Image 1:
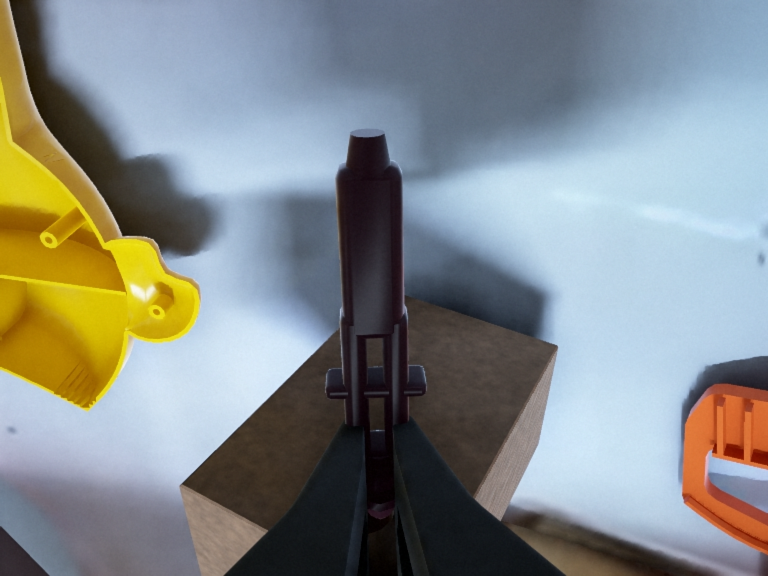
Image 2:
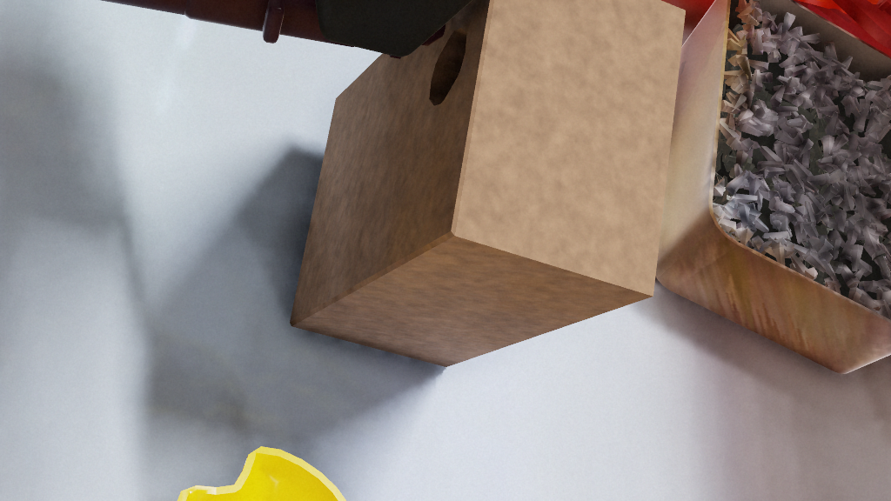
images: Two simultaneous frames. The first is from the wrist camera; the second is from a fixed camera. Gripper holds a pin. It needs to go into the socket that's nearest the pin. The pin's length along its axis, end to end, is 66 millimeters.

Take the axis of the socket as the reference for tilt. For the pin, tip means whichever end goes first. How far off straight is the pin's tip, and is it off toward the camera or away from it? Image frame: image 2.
4°, toward the camera
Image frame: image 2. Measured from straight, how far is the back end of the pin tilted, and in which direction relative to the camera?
4°, away from the camera
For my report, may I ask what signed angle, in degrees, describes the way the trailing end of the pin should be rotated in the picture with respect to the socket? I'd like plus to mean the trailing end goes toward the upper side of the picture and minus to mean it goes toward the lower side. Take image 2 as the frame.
+9°
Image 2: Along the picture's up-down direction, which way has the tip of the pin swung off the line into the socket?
Upward
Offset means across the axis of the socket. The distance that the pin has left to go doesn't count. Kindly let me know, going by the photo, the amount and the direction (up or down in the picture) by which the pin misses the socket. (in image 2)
Up, 5.2 mm
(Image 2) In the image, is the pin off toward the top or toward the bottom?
Top
